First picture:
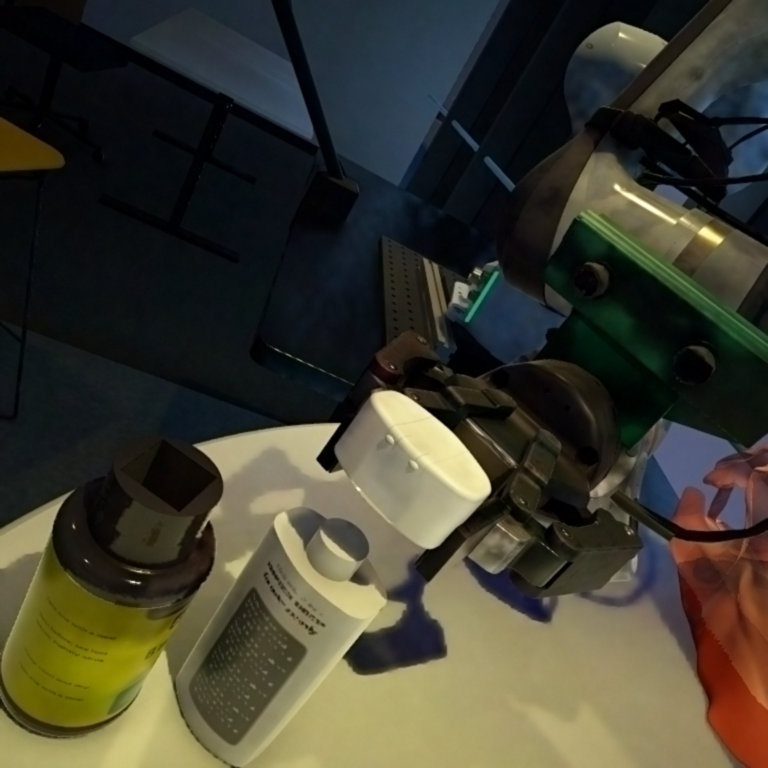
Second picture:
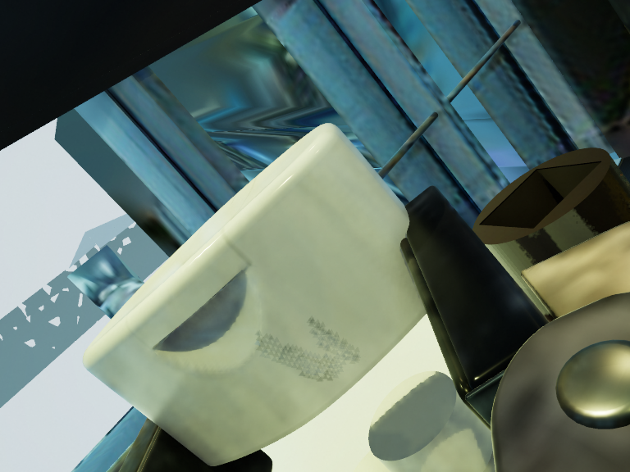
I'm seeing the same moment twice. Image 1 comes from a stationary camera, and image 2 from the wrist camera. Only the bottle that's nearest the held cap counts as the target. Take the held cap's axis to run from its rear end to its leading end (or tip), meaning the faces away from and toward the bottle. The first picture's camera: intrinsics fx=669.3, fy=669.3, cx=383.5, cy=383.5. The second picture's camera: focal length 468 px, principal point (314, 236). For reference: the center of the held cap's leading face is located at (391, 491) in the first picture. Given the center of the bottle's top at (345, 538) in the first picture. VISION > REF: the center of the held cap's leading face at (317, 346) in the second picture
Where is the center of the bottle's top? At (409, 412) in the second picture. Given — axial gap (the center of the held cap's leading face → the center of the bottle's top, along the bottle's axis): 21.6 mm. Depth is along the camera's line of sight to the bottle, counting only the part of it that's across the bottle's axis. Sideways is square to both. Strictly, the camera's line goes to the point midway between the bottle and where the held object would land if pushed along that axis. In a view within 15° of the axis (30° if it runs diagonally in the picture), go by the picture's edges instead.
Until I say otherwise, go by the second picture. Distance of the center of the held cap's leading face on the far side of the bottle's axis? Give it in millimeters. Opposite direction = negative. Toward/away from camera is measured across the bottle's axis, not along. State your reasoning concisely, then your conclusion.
The second picture: leading end at (317, 346), bottle at (409, 412)
The first picture: leading end at (391, 491), bottle at (345, 538)
Let g be the gap along the axis, d the offset away from the second picture's camera, and s the offset to the right in the second picture
s ≈ -3.6 mm
In the second picture it looks 15.2 mm out along the axis: 0.84 g + 0.54 d + 0.01 s = 15.2
In the first picture it looks 20.5 mm out along the axis: 0.78 g - 0.63 d - 0.04 s = 20.5
Solving: g = 21.7 mm, d = -5.5 mm
Answer: -5.5

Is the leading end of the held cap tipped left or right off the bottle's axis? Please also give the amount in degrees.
3° right
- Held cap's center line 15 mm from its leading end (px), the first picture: (417, 458)
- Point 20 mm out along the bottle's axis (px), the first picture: (374, 497)
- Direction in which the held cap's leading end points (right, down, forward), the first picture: [-0.54, 0.74, 0.39]
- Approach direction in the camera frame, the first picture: [-0.49, 0.75, 0.44]
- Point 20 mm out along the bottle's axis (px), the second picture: (332, 328)
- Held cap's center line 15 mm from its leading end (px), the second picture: (245, 278)
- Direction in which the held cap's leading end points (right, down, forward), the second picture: [0.67, 0.70, 0.24]
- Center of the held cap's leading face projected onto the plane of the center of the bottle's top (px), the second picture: (407, 443)
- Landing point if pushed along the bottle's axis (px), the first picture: (359, 535)
